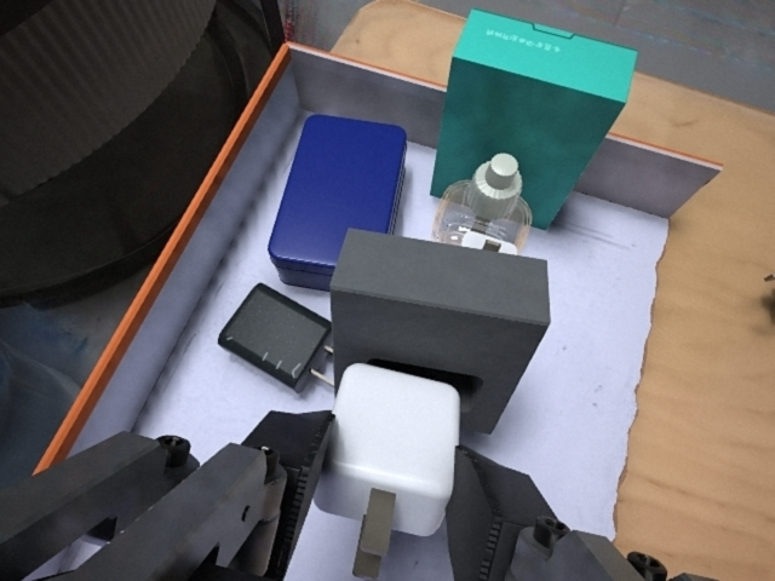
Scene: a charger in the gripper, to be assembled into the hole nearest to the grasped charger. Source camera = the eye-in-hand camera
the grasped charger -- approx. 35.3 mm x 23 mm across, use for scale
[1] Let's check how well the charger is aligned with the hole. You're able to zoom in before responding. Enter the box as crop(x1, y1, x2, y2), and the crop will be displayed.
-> crop(150, 181, 550, 581)
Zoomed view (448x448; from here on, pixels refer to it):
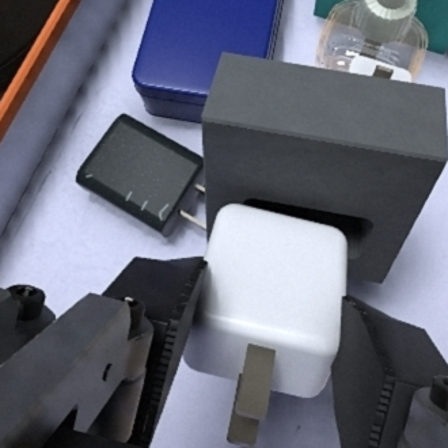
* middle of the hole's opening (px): (304, 230)
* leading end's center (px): (277, 238)
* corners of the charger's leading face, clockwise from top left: (228, 197), (343, 225), (323, 276), (217, 250)
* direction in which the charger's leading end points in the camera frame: [0.14, -0.56, 0.81]
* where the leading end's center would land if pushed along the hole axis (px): (281, 217)

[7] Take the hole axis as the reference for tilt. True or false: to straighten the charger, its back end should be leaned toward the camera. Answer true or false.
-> false

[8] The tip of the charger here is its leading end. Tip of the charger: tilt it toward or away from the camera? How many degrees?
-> Toward, 14.6°

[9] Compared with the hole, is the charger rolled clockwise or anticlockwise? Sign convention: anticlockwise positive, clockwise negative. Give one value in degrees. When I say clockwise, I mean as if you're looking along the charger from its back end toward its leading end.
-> -5.0

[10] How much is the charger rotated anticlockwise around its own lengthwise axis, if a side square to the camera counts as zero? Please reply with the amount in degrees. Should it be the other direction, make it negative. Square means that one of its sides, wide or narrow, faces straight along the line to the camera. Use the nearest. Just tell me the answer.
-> -4.7

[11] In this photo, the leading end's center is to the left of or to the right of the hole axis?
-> left

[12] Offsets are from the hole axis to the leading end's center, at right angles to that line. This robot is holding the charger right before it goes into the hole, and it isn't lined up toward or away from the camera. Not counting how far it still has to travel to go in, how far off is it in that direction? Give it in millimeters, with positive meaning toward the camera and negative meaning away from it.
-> +5.2 mm

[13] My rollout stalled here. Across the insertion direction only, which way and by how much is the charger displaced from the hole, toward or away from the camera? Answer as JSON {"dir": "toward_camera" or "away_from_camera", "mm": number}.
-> {"dir": "toward_camera", "mm": 5.2}

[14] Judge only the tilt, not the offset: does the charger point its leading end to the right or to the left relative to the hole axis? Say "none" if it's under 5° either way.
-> none
